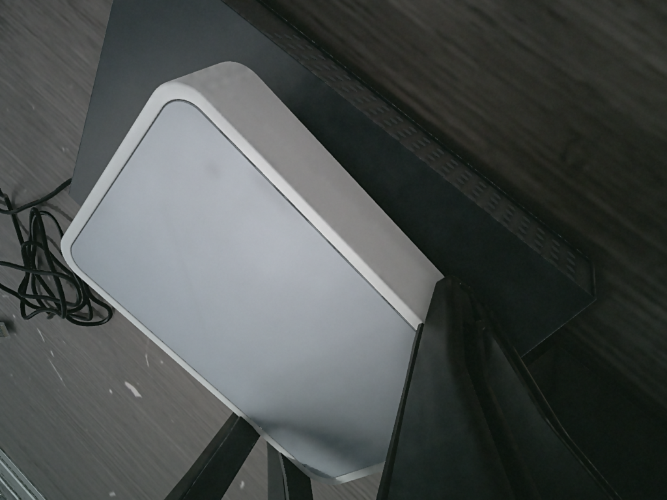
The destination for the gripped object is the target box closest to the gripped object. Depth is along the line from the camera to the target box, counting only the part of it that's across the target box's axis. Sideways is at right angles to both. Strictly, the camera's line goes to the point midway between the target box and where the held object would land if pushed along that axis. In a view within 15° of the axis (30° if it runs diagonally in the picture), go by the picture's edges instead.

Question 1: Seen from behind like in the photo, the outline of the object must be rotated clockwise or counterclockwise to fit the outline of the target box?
counterclockwise
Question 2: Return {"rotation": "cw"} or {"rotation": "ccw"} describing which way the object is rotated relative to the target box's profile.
{"rotation": "cw"}
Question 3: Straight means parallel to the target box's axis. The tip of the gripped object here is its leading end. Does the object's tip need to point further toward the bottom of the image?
Yes
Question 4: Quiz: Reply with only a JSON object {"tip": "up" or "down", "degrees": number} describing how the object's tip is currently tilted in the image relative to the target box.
{"tip": "up", "degrees": 13}
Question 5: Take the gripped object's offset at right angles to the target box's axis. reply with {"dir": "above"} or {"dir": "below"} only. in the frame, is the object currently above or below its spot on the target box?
{"dir": "below"}
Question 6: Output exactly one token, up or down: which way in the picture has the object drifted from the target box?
down
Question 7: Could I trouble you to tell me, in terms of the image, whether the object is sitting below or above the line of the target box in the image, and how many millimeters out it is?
Below, 18.2 mm
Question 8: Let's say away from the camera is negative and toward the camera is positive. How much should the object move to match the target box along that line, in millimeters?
-12.9 mm
